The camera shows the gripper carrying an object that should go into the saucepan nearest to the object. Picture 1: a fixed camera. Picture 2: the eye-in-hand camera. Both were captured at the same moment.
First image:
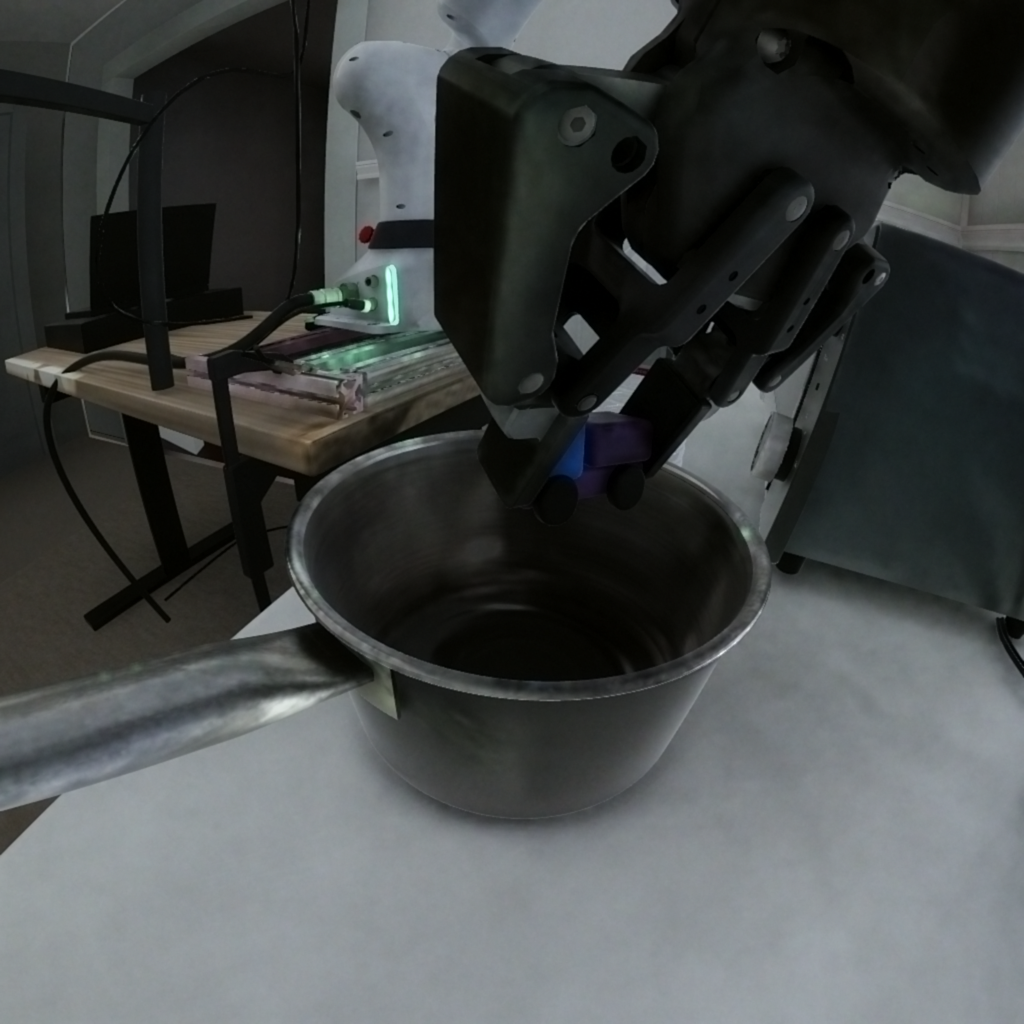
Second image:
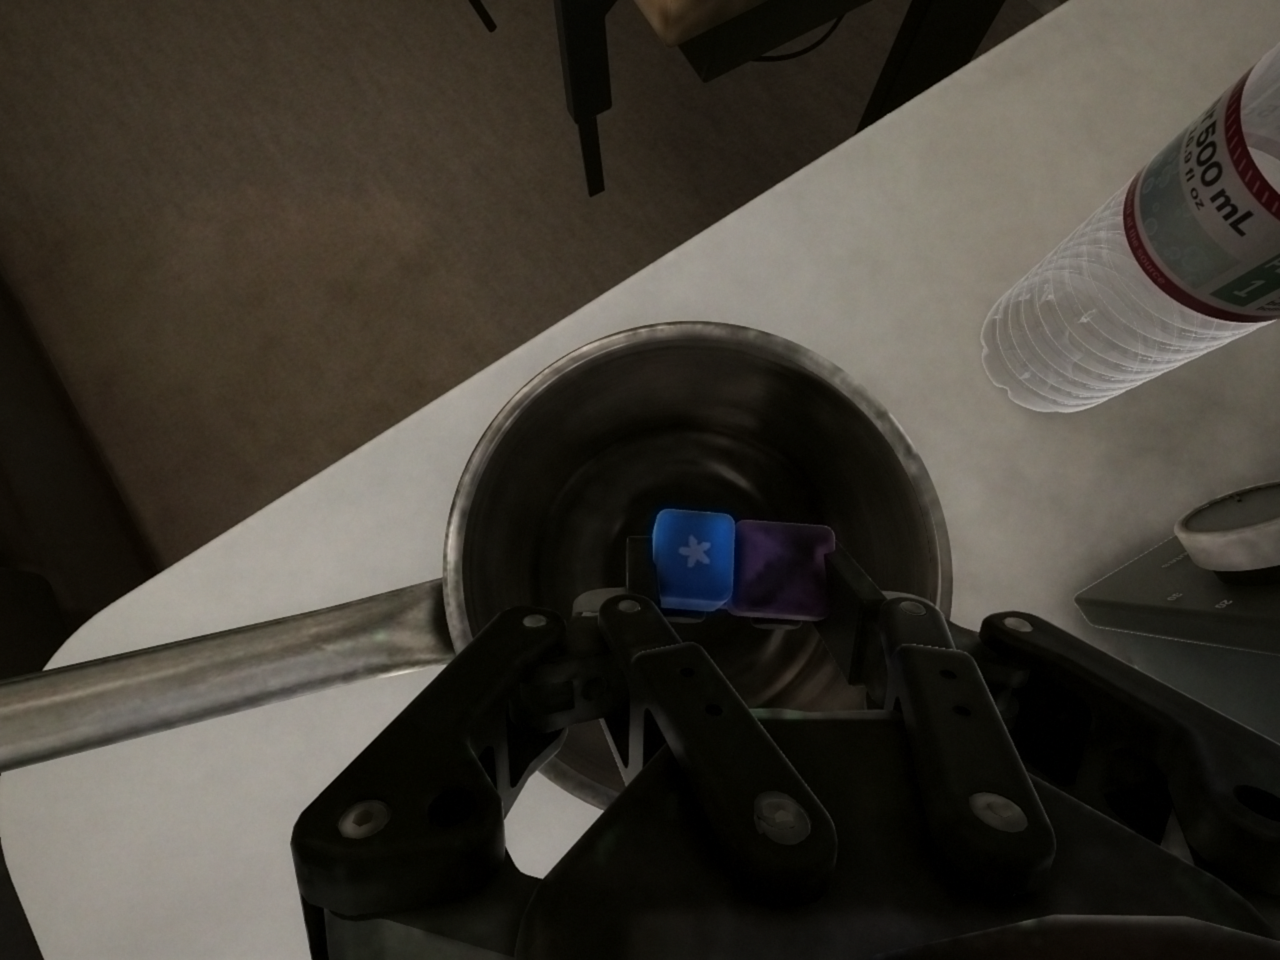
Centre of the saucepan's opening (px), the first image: [532, 510]
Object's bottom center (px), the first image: [569, 506]
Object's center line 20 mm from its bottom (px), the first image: [573, 444]
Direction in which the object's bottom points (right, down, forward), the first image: [-0.02, 0.94, 0.33]
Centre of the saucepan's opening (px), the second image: [695, 554]
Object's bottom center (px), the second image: [724, 581]
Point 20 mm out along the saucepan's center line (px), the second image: [700, 548]
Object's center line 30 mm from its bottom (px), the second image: [745, 558]
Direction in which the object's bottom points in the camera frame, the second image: [-0.05, 0.35, 0.93]
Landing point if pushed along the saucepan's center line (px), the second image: [723, 582]
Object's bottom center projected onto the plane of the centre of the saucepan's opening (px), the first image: [568, 515]
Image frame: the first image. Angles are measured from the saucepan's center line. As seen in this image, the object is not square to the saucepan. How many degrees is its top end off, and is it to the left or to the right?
3 degrees, to the left
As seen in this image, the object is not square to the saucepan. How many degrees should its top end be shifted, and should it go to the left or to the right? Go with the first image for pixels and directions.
3 degrees, to the right
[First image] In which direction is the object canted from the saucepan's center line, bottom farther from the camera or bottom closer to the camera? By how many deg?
Closer, 9°
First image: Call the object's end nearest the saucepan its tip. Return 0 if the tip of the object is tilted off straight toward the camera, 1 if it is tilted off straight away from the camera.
0
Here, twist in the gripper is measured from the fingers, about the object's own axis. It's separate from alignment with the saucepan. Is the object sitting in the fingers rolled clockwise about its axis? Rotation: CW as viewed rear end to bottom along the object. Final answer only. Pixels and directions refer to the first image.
Yes
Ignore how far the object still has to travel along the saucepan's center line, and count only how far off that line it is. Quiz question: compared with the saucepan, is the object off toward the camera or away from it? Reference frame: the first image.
Toward it
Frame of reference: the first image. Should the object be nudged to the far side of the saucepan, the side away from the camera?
Yes
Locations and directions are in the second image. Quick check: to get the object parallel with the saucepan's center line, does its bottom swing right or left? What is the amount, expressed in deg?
Right, 4°
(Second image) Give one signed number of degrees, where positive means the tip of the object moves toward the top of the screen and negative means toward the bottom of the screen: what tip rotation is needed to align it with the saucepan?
9
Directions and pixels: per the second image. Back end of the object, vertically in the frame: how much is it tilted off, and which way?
9°, up
